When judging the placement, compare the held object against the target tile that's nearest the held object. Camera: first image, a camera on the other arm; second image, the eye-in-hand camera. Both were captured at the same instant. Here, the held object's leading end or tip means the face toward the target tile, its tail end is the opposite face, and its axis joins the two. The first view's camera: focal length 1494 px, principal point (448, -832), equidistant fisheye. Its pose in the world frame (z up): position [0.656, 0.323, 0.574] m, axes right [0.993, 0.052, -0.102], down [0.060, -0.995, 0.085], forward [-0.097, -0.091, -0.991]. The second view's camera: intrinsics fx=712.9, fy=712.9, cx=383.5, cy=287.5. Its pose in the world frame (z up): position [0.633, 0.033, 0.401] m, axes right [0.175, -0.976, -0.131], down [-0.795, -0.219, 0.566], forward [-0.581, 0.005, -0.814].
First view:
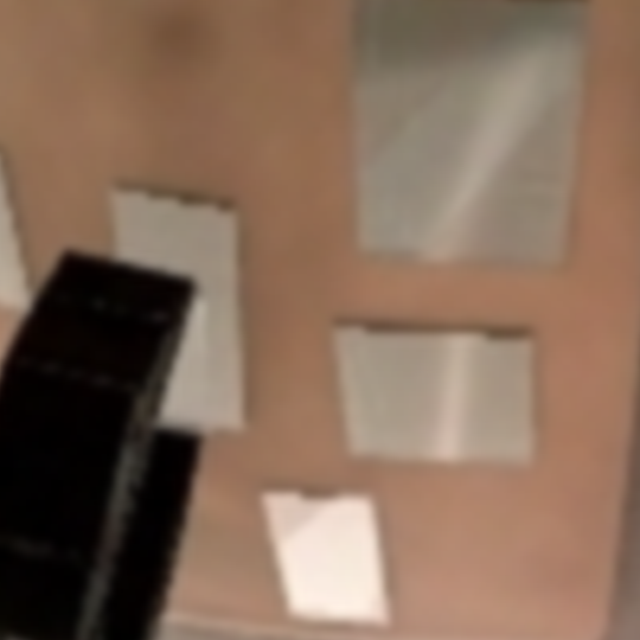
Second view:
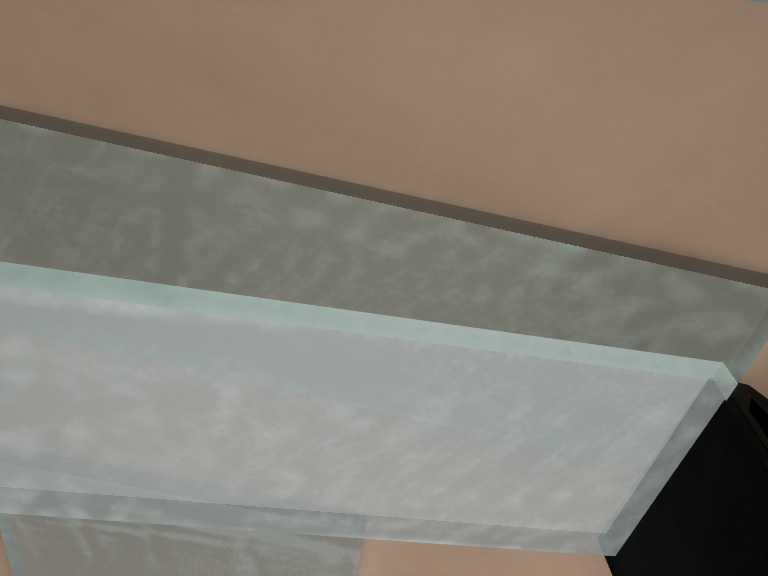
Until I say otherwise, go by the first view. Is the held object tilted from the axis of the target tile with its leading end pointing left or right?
Left

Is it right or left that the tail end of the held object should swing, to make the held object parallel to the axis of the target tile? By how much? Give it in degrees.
Left, 5°

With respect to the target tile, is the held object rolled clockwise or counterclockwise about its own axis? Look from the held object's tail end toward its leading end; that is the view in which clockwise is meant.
Clockwise

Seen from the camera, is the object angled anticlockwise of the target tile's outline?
No

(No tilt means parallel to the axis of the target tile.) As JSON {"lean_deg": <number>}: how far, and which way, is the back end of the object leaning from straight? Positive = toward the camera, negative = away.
{"lean_deg": -12}

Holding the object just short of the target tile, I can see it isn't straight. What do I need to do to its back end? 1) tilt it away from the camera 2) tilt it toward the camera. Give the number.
2

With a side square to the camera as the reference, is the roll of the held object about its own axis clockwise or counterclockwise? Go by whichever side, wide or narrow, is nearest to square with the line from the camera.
Counterclockwise

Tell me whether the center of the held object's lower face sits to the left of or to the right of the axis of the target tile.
Left

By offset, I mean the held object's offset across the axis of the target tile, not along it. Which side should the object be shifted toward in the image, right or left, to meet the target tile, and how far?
Right, 4.3 mm
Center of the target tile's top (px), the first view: (181, 320)
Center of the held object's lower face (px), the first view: (149, 351)
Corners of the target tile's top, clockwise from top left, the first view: (109, 186), (237, 209), (245, 433), (133, 412)
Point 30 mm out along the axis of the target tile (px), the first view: (147, 413)
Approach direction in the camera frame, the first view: [0.10, -0.08, 0.99]
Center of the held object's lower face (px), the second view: (300, 416)
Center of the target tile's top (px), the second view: (341, 309)
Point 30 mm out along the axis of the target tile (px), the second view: (267, 553)
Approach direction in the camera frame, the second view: [0.13, -0.57, 0.81]
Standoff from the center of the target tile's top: 12.4 mm
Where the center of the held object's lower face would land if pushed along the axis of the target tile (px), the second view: (325, 336)
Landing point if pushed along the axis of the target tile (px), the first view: (163, 314)
